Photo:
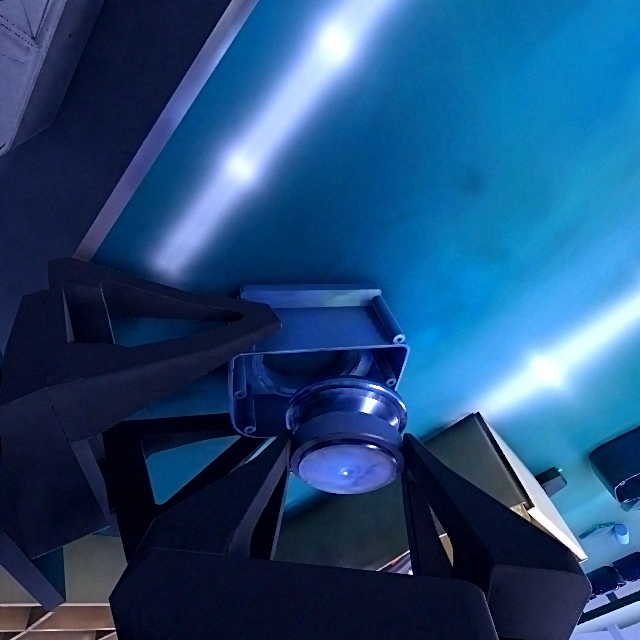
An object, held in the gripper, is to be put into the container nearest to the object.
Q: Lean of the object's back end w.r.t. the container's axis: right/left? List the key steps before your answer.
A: Leading end at (345, 414)
20 mm back along its center line: (346, 456)
If it were straight, that would be at (358, 455)
The difference has a component of 11.6 px left
At about 2.51 px/mm, that's 11.6 / 2.51 = 4.6 mm
Its back end leans asin(4.6 / 20) = 13° that way, so its leading end points right
Answer: Left

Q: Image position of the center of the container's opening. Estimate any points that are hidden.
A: (317, 395)

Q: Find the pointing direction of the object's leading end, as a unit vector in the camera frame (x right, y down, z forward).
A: [0.02, -0.64, 0.77]

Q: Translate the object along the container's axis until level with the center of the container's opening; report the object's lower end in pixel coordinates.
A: (338, 392)
